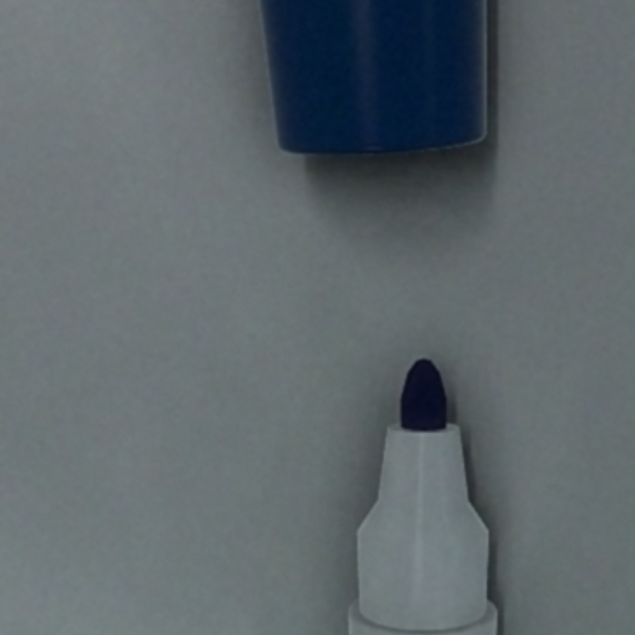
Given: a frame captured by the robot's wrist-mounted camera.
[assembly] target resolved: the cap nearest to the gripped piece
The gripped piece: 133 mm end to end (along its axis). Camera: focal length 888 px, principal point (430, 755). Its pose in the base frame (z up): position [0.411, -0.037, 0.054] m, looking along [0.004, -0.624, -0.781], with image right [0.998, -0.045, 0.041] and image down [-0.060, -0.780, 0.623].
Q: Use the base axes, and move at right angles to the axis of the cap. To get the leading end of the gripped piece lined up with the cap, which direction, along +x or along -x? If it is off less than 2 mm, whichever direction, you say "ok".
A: -x
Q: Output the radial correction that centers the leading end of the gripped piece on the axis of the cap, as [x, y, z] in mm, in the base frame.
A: [-2.5, 0.0, 2.7]
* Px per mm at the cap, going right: 12.8
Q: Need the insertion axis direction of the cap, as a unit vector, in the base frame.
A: [0.00, 1.00, 0.00]
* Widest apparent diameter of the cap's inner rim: 177 px
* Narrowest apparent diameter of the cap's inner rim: 16 px
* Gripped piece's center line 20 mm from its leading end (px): (422, 570)
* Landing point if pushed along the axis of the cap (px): (413, 139)
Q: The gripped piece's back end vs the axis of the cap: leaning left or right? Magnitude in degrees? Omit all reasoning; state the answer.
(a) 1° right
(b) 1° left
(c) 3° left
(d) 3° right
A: c
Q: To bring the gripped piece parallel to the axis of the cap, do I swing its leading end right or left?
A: Left
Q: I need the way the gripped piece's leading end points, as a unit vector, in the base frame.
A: [0.06, 0.98, -0.17]
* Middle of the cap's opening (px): (382, 144)
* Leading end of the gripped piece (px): (423, 358)
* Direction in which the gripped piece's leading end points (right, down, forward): [0.01, -0.88, -0.48]
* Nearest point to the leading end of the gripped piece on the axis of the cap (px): (396, 368)
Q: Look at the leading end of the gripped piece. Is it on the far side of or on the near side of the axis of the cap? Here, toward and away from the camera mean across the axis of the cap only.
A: Far side
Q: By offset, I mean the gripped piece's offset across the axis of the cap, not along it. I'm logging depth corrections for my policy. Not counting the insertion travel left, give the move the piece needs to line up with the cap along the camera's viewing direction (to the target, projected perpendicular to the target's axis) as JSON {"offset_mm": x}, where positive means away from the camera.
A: {"offset_mm": -2.7}
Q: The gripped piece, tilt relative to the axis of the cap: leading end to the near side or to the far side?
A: Far side
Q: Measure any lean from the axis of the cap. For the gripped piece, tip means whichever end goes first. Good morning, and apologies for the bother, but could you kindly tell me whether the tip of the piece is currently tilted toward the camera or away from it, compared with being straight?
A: Away
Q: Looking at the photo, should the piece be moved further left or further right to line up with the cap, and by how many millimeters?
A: Further left, 2.5 mm
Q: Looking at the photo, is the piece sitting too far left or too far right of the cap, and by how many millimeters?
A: Too far right, 2.5 mm
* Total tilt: 11°
